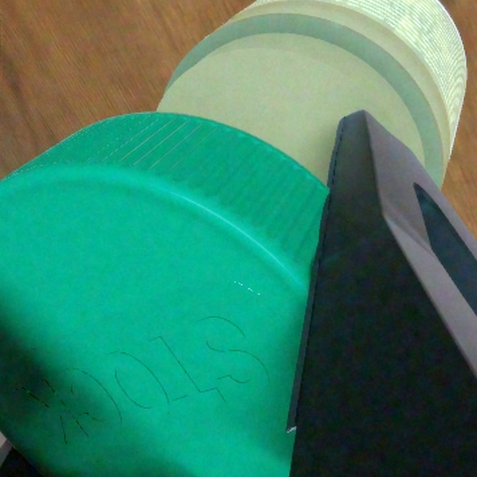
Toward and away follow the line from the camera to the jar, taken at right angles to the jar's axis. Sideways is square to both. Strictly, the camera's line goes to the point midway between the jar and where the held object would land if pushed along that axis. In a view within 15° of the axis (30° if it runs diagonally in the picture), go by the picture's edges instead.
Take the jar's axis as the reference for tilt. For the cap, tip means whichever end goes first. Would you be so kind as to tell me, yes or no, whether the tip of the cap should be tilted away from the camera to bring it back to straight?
No
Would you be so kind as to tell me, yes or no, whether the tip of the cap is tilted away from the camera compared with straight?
Yes
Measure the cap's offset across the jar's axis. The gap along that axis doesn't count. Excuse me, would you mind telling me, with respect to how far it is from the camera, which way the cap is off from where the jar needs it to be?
Too far from the camera
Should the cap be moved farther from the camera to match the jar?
No
